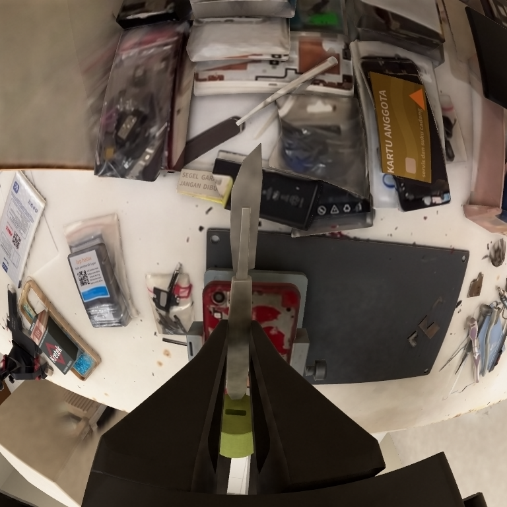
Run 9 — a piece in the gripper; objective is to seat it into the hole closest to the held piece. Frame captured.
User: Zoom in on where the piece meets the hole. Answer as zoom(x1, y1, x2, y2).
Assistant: zoom(180, 340, 280, 440)
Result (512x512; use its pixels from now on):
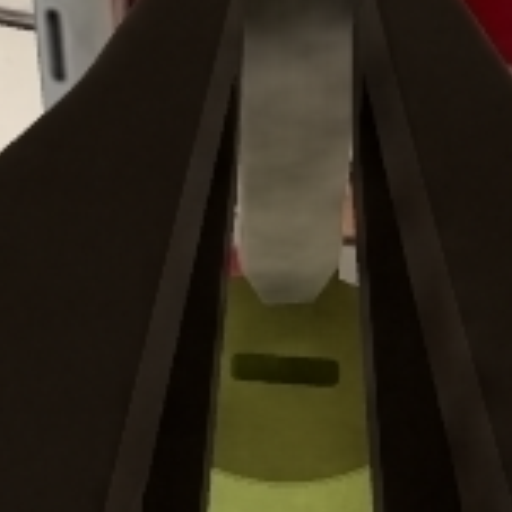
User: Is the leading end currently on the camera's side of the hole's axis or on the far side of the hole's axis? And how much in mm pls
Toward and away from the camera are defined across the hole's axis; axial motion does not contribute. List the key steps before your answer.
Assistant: Leading end at [288, 294], hole at [284, 369]
Gap along the axis ≈ 4.1 mm
Pushed straight in, it lands at [288, 314]
Its miss has a component of 54.8 px away from the camera
Scale that way ≈ 5.76 px/mm
Offset = 54.8 / 5.76 = 9.5 mm
Answer: Far side, 9.5 mm
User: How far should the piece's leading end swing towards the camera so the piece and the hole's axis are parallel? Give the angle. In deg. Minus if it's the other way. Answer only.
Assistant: 18
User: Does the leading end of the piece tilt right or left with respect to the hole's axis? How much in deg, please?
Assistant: 0°
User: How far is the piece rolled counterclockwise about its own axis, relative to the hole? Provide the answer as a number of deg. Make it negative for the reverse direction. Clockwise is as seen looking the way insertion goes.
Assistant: 11
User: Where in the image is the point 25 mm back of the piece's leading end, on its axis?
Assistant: [291, 205]
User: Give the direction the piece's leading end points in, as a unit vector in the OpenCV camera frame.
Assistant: [-0.07, 0.84, 0.54]
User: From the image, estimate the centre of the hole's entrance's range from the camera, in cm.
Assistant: 16.8 cm
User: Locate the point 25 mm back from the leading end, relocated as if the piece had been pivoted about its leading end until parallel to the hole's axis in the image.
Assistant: [291, 152]
